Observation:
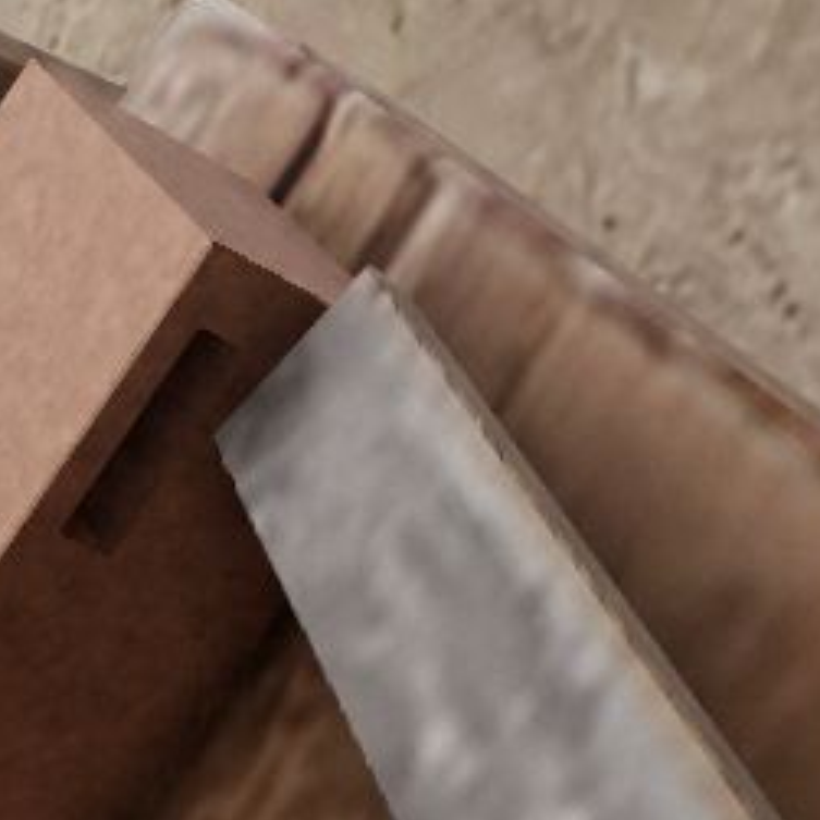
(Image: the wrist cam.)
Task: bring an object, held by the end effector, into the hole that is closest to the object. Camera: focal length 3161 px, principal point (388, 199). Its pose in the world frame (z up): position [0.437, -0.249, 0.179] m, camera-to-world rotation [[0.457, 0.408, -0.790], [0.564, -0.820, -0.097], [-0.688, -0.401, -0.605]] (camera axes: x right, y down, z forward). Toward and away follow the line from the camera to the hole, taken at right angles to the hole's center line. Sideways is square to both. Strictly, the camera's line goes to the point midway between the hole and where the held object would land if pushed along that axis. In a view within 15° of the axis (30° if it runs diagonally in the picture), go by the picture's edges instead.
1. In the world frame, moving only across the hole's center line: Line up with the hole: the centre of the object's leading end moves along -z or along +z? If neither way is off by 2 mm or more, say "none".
+z

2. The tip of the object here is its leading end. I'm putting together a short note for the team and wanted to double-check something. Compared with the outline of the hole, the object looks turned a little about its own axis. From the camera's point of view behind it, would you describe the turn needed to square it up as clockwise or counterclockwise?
Counterclockwise

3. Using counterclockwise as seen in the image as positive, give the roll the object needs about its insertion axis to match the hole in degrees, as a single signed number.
8

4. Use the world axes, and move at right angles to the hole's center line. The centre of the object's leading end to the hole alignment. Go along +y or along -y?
-y

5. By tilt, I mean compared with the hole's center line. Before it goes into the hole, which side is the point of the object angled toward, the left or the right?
It's angled toward the right.

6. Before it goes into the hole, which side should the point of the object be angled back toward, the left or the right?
It should be angled back toward the left.

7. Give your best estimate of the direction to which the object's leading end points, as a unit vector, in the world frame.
[-0.98, 0.11, -0.14]

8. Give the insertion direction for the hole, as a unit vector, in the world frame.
[-1.00, 0.00, 0.00]

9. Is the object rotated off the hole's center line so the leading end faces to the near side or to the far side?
far side

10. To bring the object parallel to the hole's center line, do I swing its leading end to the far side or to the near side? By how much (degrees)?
6° to the near side
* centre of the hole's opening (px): (154, 442)
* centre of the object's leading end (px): (310, 358)
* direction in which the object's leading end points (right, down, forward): [-0.29, -0.43, 0.85]
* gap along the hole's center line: 2.6 mm
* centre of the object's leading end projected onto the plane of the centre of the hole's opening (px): (296, 345)
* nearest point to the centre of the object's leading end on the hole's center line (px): (166, 457)
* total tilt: 10°
